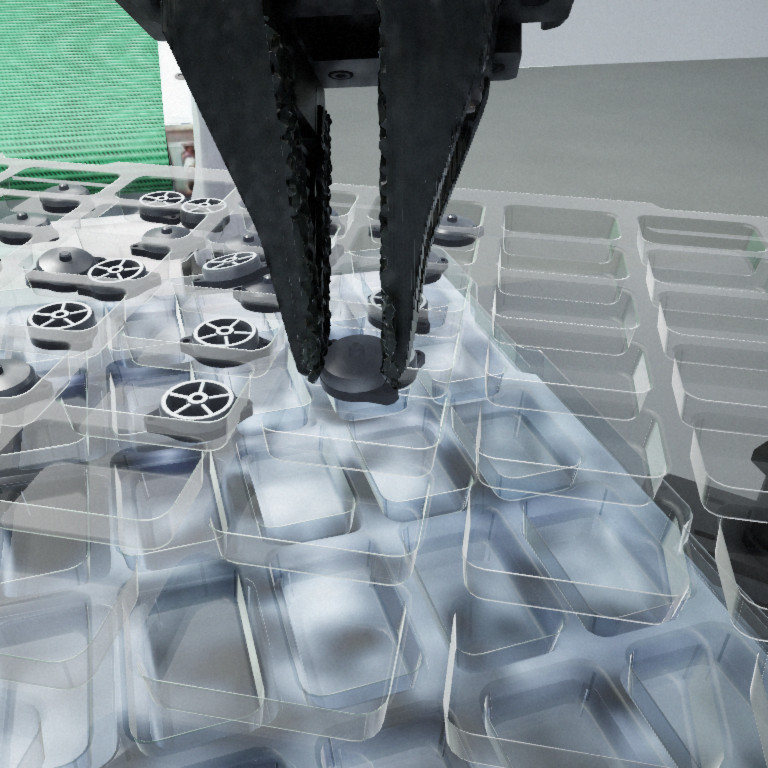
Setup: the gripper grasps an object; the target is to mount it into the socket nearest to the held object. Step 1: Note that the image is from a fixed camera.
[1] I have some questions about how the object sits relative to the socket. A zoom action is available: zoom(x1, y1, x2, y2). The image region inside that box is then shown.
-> zoom(230, 250, 580, 600)
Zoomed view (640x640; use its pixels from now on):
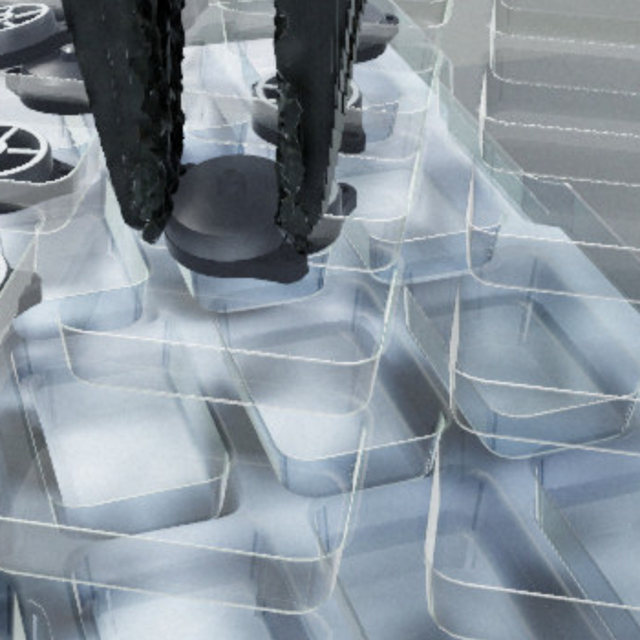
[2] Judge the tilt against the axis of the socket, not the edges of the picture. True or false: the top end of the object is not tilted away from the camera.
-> True
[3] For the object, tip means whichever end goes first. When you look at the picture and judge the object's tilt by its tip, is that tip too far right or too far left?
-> The tip is too far right.
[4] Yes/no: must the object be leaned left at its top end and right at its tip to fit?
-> no
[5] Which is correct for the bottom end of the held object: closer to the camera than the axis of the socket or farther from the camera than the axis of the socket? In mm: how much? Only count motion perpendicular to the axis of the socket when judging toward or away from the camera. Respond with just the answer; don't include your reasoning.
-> 4 mm farther
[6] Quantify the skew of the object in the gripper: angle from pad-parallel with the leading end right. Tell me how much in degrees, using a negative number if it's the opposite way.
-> +0.7
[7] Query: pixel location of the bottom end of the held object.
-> [237, 228]
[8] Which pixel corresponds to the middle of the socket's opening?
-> [231, 284]
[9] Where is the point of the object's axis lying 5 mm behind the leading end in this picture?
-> [233, 199]
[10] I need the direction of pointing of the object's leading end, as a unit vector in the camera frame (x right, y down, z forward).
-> [0.08, 0.75, 0.65]
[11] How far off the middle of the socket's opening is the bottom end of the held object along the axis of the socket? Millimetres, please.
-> 6 mm
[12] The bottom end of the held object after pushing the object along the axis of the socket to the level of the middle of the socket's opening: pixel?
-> [237, 265]
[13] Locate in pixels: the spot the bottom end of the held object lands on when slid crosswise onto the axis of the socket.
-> [231, 247]
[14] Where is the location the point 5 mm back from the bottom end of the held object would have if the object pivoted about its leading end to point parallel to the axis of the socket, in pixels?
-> [237, 196]
